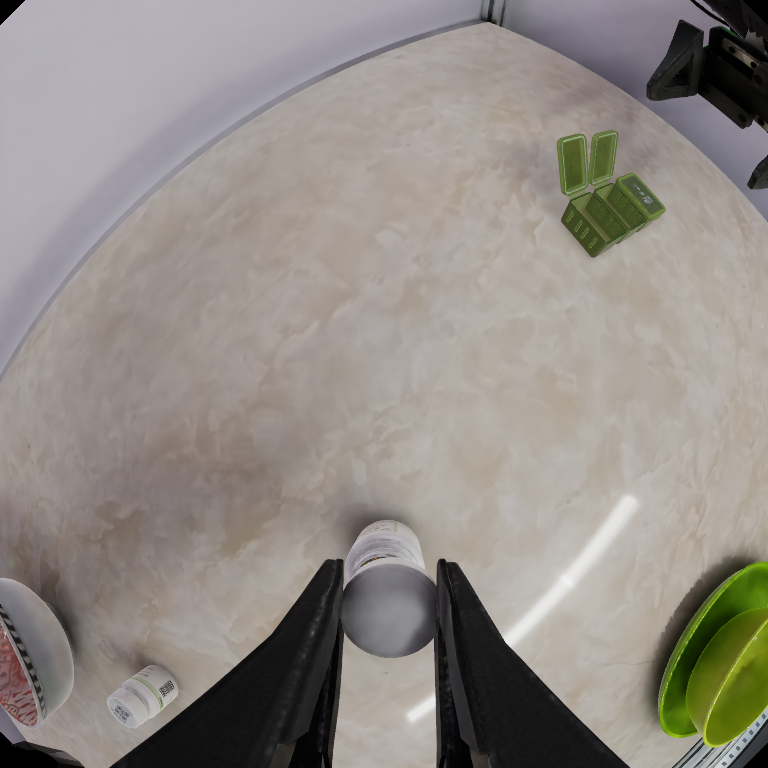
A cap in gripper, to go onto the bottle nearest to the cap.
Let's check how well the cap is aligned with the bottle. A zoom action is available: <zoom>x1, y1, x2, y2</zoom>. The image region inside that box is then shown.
<zoom>310, 500, 470, 660</zoom>
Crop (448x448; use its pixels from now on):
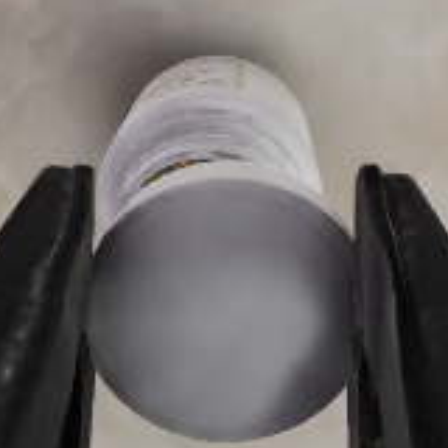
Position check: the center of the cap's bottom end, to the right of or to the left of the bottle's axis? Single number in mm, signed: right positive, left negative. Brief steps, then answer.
Leading end at (228, 285), bottle at (203, 234)
Gap along the axis ≈ 27.4 mm
Pushed straight on, it lands at (232, 213)
Its miss has a component of 26.0 px right
Scale that way ≈ 7.5 px/mm
Offset = 26.0 / 7.5 = 3.5 mm
So: +3.5
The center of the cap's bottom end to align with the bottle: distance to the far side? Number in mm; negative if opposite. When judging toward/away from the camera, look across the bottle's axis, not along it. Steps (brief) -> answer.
Leading end at (228, 285), bottle at (203, 234)
Gap along the axis ≈ 27.4 mm
Pushed straight on, it lands at (232, 213)
Its miss has a component of 23.9 px to the near side
Scale that way ≈ 6.79 px/mm
Offset = 23.9 / 6.79 = 3.5 mm
So: +3.5
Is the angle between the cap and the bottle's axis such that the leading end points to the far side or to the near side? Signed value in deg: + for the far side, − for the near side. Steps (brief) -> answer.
If it were straight, the cap would be seen about 22° from end-on
It's seen about 14° from end-on
Its back end leans 22 - 14 = 8° to the near side, so its leading end points to the far side
So: +8
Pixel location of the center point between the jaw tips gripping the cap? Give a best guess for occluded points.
(228, 218)
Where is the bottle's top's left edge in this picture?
(112, 224)
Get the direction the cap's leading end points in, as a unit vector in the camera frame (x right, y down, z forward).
[0.03, 0.34, 0.94]
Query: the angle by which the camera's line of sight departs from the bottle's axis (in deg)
19°
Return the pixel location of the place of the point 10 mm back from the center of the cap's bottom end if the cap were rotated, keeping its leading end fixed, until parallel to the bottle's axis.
(225, 320)
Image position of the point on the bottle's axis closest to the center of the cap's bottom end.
(193, 310)
